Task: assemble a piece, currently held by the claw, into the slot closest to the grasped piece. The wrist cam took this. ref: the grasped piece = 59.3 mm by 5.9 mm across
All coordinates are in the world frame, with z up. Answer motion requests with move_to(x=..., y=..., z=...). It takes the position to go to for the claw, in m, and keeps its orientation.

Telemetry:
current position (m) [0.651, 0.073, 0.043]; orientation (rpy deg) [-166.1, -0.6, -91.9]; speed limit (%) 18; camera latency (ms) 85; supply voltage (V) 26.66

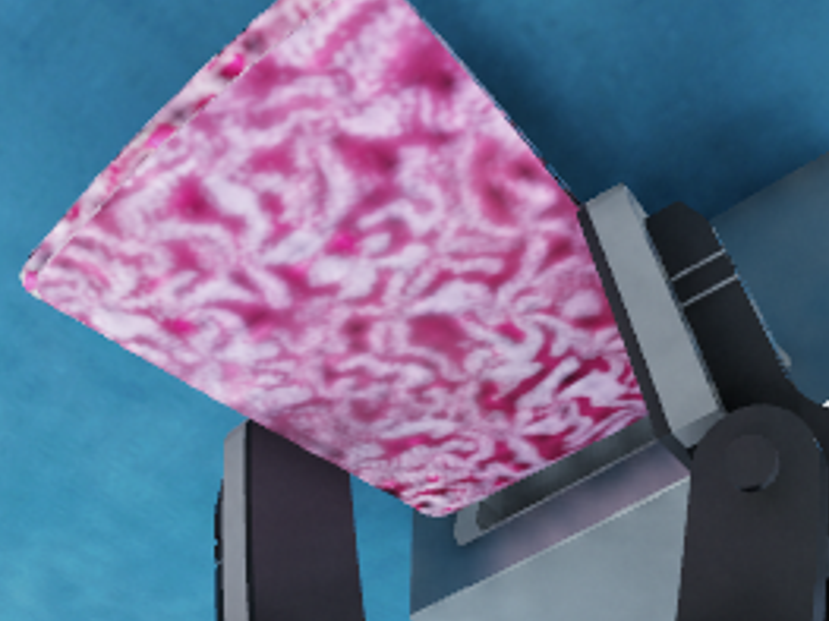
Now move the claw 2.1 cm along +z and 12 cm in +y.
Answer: move_to(x=0.651, y=0.193, z=0.064)
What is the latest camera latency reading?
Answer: 85 ms
